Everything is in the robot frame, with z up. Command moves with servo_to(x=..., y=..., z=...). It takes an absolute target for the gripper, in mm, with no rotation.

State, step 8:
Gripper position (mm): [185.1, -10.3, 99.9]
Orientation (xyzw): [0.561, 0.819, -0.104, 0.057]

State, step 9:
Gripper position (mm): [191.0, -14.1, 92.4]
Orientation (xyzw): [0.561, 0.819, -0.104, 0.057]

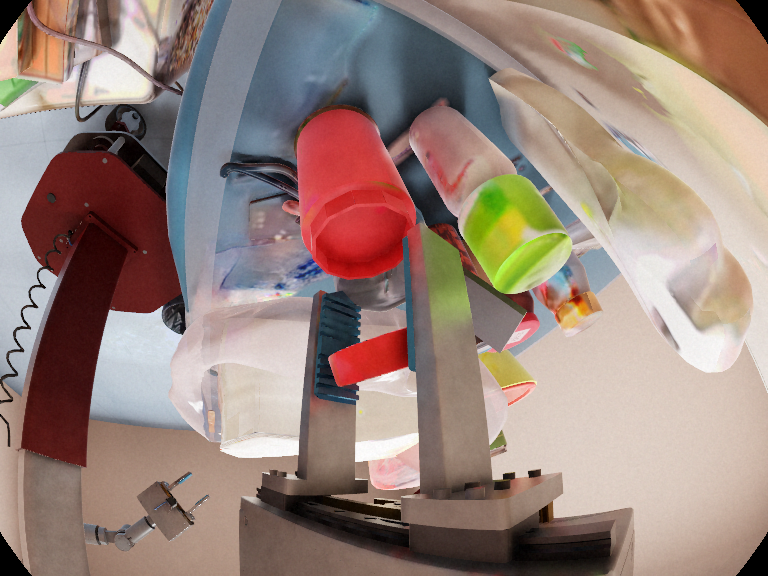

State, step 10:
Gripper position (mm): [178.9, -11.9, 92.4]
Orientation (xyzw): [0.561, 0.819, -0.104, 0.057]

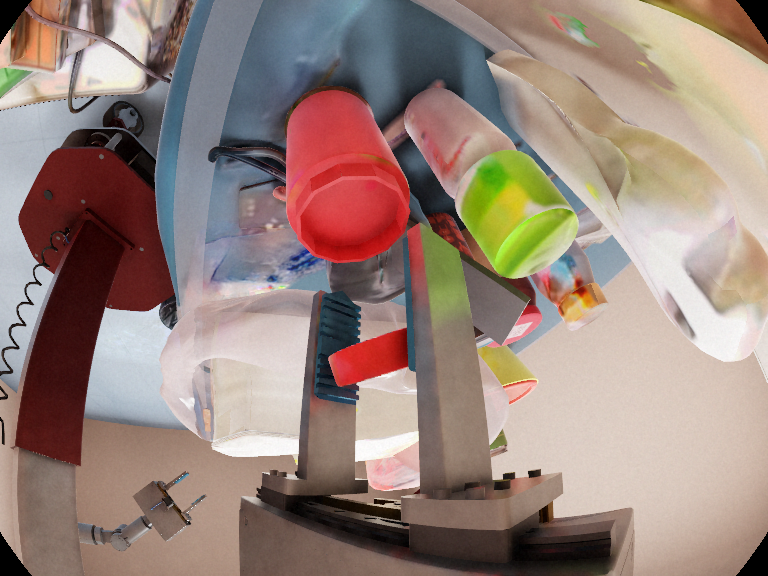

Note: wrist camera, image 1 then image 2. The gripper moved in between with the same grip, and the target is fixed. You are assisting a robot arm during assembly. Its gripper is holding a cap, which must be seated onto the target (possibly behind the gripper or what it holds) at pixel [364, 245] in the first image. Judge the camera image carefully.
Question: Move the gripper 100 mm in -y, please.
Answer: servo_to(x=178.9, y=-111.9, z=92.4)
